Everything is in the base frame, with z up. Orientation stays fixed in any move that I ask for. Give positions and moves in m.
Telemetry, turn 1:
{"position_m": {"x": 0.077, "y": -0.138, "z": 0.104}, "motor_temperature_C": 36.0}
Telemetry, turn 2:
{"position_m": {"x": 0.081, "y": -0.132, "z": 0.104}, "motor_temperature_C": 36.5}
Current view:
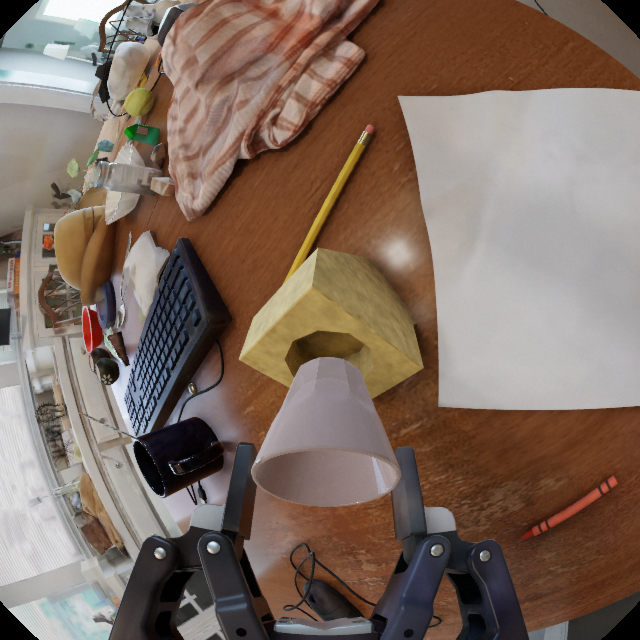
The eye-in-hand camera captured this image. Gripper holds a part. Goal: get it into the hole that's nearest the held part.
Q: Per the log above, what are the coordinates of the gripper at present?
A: {"x": 0.081, "y": -0.132, "z": 0.104}
